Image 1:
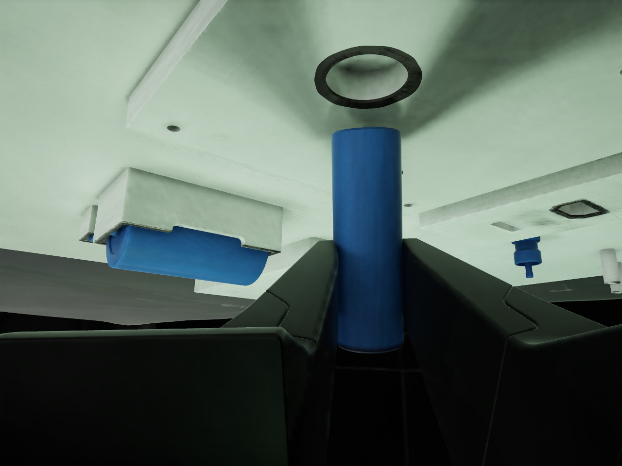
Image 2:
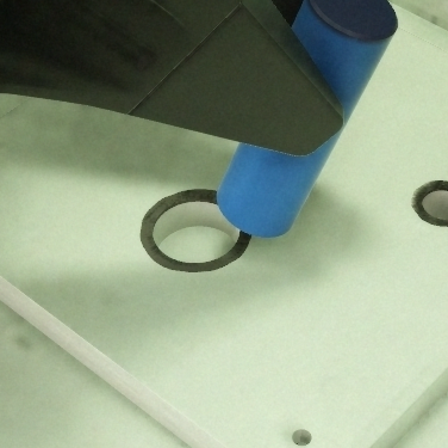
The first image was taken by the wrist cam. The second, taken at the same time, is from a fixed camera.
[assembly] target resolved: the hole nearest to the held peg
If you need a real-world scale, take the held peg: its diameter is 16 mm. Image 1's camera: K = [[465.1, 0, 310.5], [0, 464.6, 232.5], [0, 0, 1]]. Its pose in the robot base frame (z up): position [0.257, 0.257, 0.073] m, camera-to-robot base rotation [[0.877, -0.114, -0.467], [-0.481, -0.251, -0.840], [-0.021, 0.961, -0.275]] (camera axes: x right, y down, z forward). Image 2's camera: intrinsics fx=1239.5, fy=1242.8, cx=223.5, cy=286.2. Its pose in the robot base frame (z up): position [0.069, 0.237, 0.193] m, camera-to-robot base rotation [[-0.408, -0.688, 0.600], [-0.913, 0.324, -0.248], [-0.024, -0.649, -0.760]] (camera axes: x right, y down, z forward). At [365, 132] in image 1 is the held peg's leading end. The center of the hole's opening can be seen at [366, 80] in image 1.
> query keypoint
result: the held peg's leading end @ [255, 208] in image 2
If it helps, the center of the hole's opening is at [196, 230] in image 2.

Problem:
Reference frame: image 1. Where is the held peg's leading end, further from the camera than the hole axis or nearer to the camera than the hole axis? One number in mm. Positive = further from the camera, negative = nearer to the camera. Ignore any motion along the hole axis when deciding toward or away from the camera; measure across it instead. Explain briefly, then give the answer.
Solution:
Image 1: leading end at [365, 132], hole at [366, 80]
Image 2: leading end at [255, 208], hole at [196, 230]
Let g be the gap along the axis, d the offset away from image 1's camera, and s the offset to the right in image 1
s ≈ -0.3 mm
In image 1 it looks 11.3 mm out along the axis: 0.83 g + 0.56 d = 11.3
In image 2 it looks 11.6 mm across the axis (right is positive): 1.0 d + 0.02 s = 11.6
Solving: g = 5.8 mm, d = 11.6 mm
Final answer: 11.6
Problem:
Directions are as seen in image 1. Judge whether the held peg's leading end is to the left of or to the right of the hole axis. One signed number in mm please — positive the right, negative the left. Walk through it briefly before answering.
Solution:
Leading end at [365, 132], hole at [366, 80]
Gap along the axis ≈ 5.8 mm
Pushed straight in, it lands at [365, 109]
Its miss has a component of 1.4 px to the left
Scale that way ≈ 4.56 px/mm
Offset = 1.4 / 4.56 = 0.3 mm
Final answer: -0.3
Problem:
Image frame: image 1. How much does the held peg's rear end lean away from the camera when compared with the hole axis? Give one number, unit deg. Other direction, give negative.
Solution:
20
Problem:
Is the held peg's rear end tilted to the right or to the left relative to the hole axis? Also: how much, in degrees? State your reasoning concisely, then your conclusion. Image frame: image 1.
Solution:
Leading end at [365, 132]
30 mm back along its center line: [367, 262]
If it were straight, that would be at [367, 259]
The difference has a component of 0.5 px to the right
At about 4.52 px/mm, that's 0.5 / 4.52 = 0.1 mm
Its rear end leans asin(0.1 / 30) = 0° that way
Final answer: 0°
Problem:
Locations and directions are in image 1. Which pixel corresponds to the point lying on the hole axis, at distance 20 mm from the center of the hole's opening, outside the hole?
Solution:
[367, 168]
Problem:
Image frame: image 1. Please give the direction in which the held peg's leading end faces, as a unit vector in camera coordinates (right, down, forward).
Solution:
[-0.02, -1.00, -0.06]
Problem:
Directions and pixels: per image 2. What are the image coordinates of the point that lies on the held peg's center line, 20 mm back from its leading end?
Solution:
[291, 133]
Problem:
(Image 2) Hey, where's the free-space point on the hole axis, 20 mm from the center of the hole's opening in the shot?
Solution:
[191, 155]
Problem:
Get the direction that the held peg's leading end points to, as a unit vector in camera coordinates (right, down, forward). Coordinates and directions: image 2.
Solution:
[-0.31, 0.63, 0.71]
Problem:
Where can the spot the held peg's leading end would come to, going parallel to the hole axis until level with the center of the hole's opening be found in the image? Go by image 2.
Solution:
[255, 228]
